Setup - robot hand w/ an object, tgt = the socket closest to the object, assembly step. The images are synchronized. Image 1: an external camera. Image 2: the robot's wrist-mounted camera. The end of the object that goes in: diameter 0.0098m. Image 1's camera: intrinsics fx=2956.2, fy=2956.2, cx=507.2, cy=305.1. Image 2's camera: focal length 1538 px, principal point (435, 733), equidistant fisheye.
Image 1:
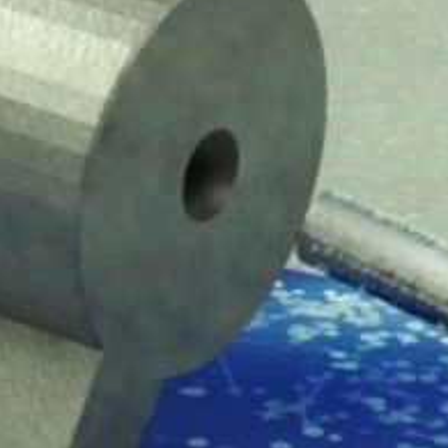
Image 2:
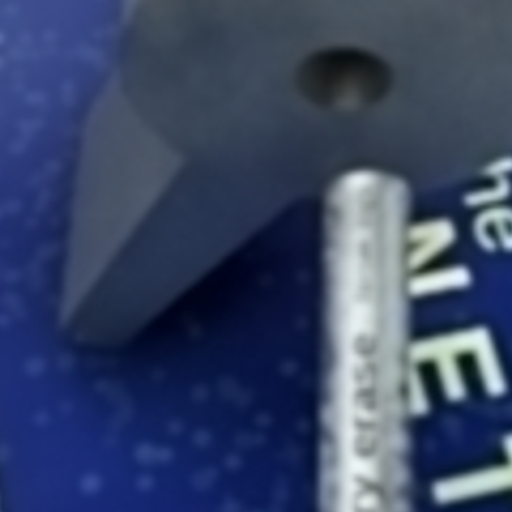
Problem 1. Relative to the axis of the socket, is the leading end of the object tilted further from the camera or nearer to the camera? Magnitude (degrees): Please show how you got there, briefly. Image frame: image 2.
If it were straight, the object would be seen about 55° from end-on
It's seen about 63° from end-on
Its tail end leans 63 - 55 = 8° further from the camera, so its leading end points nearer to the camera
So: Nearer, 8 degrees
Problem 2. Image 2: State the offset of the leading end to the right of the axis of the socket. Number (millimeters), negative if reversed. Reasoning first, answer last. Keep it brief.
Leading end at (367, 187), socket at (343, 79)
Gap along the axis ≈ 13.5 mm
Pushed straight in, it lands at (369, 96)
Its miss has a component of 26.2 px to the right
Scale that way ≈ 8.54 px/mm
Offset = 26.2 / 8.54 = 3.1 mm
So: 3.1
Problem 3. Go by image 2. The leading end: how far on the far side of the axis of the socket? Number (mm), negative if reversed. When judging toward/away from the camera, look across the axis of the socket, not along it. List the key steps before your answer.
Image 2: leading end at (367, 187), socket at (343, 79)
Image 1: leading end at (315, 224), socket at (210, 175)
Let g be the gap along the axis, d the offset away from image 2's camera, and s the offset to the right in image 2
s ≈ 3.1 mm
In image 2 it looks 12.6 mm out along the axis: 0.78 g + 0.62 d - 0.01 s = 12.6
In image 1 it looks 1.8 mm across the axis (down is positive): 0.91 d - 0.41 s = 1.8
Solving: g = 13.5 mm, d = 3.4 mm
So: 3.4
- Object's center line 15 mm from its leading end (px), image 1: (419, 273)
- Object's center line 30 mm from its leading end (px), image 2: (366, 435)
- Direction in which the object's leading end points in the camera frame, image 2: [-0.01, -0.99, 0.11]
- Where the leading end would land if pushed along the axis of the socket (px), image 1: (223, 194)
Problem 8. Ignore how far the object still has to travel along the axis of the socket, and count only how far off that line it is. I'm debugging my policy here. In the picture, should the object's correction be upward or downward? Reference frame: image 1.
Upward
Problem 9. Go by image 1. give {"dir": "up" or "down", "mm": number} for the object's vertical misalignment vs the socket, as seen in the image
{"dir": "down", "mm": 1.7}
